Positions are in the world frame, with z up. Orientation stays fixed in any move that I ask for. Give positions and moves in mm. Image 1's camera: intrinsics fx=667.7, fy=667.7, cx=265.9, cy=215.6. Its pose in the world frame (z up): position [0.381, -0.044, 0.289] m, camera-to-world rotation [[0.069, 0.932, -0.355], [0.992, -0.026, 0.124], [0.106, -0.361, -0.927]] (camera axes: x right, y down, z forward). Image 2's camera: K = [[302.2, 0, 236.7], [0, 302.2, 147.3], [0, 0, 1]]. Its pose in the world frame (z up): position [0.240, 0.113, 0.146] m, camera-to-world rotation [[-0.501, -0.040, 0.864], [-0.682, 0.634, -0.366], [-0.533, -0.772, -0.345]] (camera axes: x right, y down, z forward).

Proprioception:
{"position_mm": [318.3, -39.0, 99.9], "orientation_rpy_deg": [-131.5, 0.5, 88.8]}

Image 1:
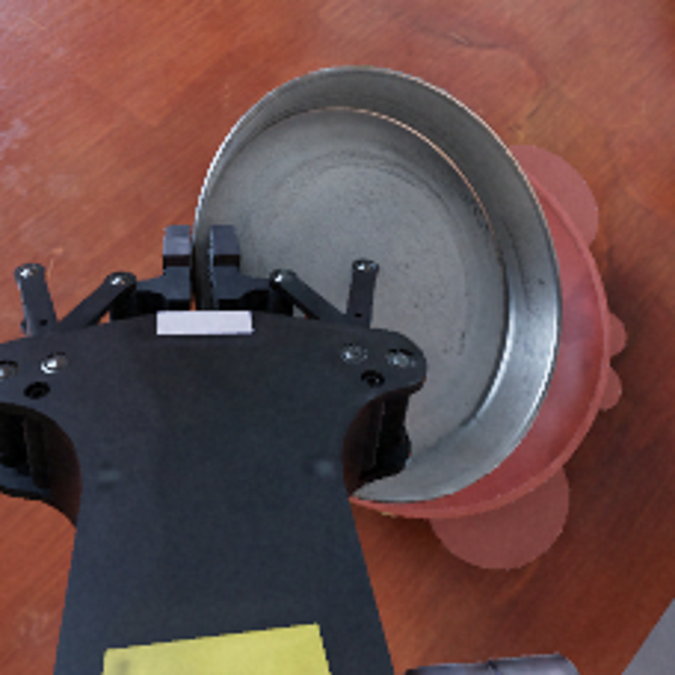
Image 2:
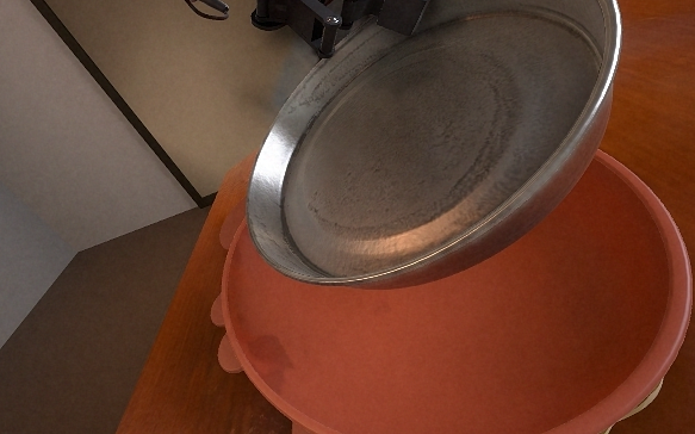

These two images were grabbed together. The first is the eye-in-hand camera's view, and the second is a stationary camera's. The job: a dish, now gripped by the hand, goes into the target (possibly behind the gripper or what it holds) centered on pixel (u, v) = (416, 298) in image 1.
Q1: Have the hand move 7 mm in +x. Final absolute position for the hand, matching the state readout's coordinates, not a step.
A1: [325.3, -39.0, 99.9]

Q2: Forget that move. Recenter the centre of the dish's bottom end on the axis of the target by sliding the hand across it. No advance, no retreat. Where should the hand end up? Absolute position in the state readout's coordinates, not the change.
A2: [320.4, -13.1, 99.9]
